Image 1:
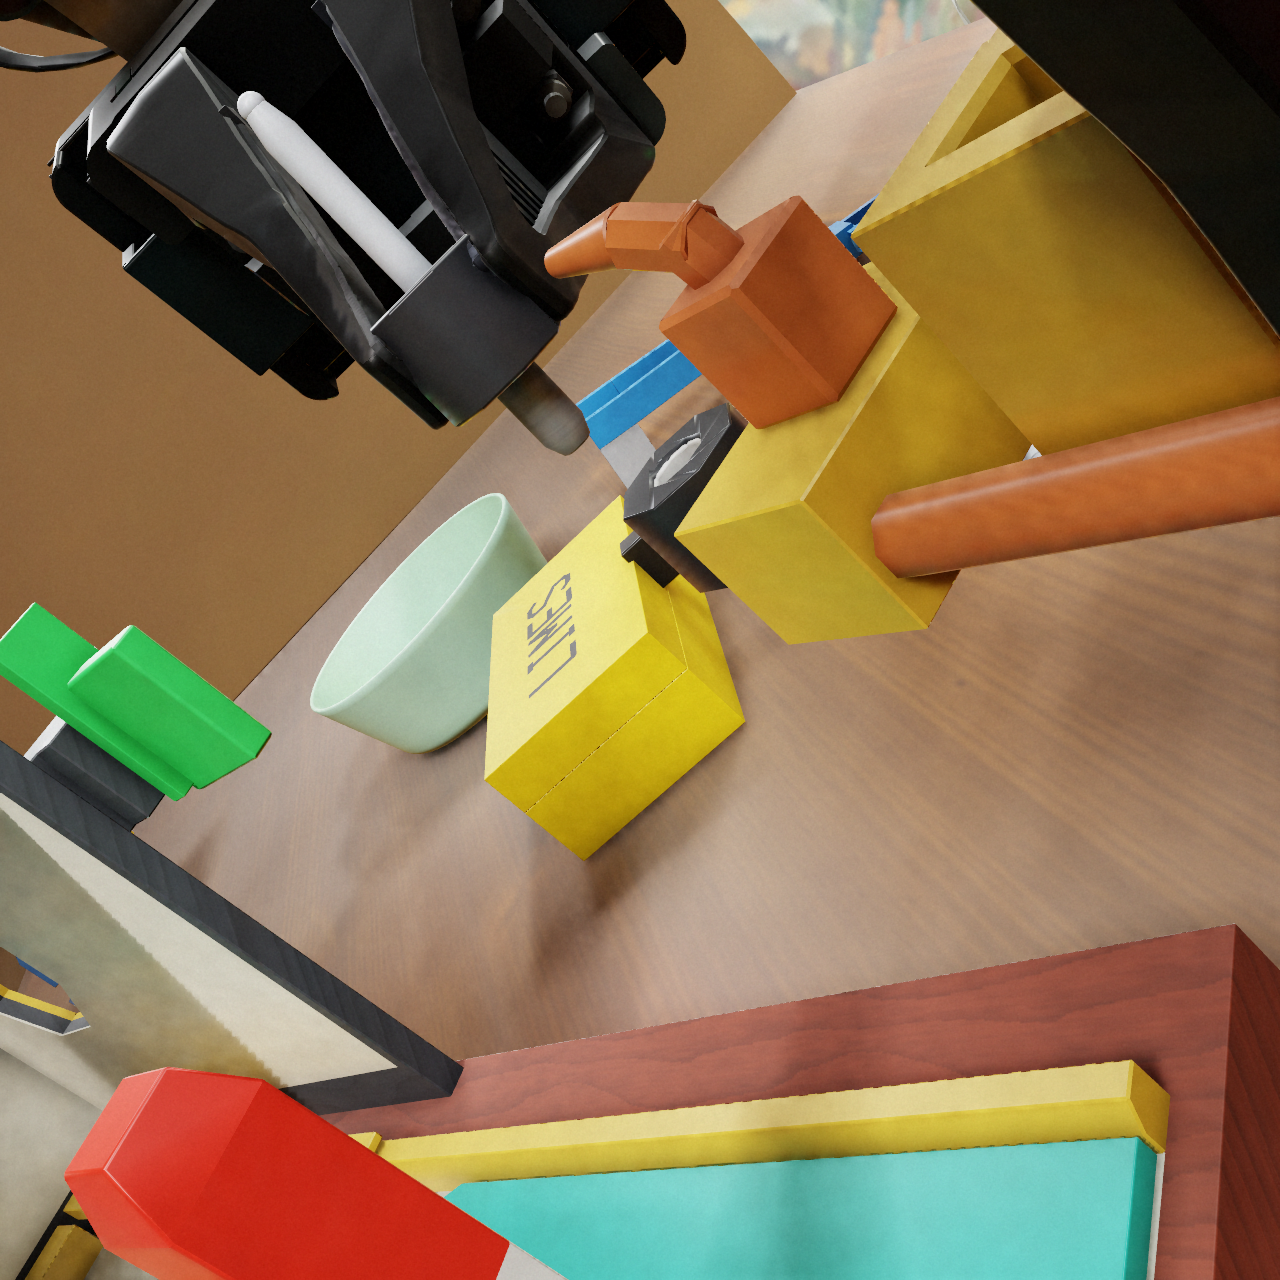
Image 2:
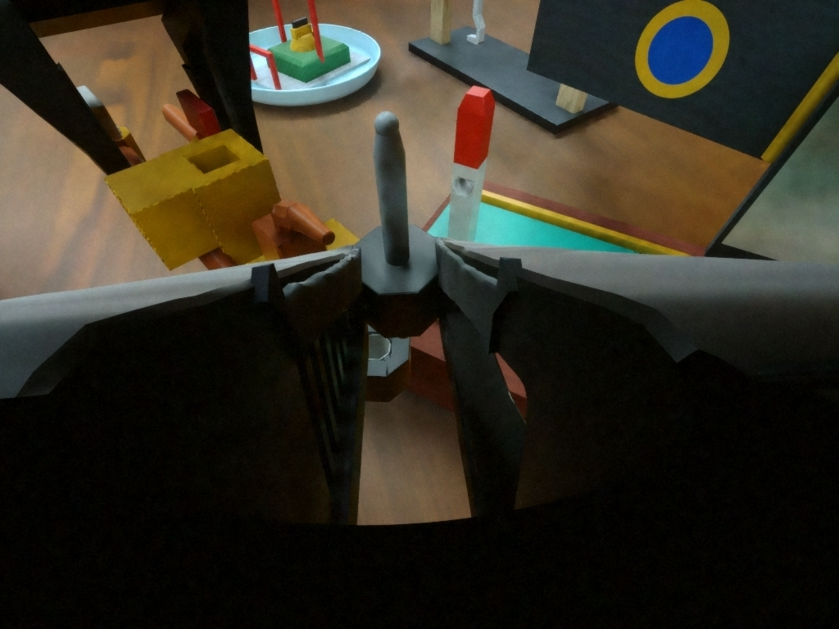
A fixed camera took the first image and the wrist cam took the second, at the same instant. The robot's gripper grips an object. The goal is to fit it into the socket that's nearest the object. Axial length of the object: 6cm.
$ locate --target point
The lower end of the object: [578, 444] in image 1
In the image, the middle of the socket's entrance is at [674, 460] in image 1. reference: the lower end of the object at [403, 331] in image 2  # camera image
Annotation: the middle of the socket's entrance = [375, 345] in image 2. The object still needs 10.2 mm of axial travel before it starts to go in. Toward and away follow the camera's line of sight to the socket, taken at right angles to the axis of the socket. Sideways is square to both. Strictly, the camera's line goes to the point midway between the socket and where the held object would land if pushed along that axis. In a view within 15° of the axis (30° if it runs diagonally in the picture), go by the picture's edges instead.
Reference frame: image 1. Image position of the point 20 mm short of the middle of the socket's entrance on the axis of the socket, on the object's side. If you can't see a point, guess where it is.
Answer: [570, 356]

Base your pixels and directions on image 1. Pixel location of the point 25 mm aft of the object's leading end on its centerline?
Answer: [447, 308]

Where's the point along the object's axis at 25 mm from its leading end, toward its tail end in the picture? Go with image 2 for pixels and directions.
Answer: [398, 272]

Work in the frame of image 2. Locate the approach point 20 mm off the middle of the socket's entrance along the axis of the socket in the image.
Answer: [368, 302]

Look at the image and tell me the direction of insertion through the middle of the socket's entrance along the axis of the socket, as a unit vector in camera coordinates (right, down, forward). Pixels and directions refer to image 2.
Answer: [-0.01, 0.61, 0.80]

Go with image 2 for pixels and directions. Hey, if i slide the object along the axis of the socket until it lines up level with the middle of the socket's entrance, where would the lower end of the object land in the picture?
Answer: [404, 351]

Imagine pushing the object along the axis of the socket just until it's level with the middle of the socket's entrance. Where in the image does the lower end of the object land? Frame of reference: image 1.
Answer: [630, 494]

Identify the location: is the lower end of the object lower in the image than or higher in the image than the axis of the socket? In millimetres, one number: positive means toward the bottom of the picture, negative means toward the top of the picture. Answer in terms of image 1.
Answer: 7.6

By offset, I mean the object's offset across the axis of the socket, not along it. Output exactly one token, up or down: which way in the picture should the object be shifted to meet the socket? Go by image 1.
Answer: up

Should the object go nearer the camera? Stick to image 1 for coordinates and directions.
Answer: Yes

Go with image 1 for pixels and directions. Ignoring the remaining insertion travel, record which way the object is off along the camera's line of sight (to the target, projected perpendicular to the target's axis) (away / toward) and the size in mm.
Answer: Away, 4.0 mm

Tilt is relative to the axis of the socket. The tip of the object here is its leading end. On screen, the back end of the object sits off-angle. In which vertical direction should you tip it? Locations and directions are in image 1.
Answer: Down

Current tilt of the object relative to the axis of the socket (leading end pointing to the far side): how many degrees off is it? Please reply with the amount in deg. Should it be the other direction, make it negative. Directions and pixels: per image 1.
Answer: -4.1

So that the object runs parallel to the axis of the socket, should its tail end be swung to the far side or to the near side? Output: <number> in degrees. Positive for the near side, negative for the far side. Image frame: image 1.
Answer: 4.1

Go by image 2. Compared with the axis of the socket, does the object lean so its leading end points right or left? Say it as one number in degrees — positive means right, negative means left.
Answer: 1.3

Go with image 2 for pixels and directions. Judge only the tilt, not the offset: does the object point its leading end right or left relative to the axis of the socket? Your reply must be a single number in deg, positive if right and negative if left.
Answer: 1.3
